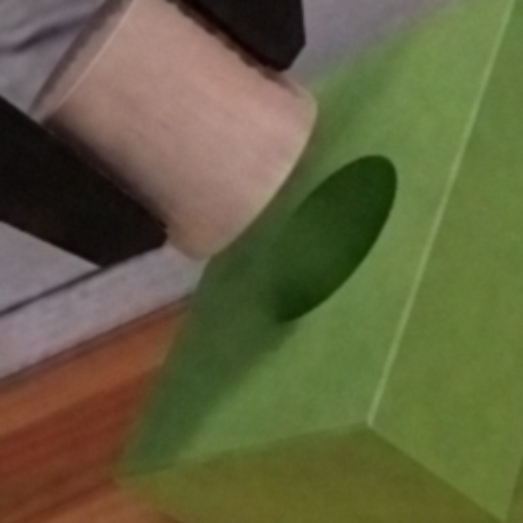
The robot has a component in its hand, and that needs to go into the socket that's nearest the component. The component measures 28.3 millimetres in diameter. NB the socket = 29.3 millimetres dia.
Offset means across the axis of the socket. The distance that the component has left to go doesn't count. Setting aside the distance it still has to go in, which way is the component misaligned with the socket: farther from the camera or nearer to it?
Nearer
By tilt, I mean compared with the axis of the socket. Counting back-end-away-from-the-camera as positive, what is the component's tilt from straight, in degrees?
4 degrees
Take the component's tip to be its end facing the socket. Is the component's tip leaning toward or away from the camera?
It's leaning toward the camera.
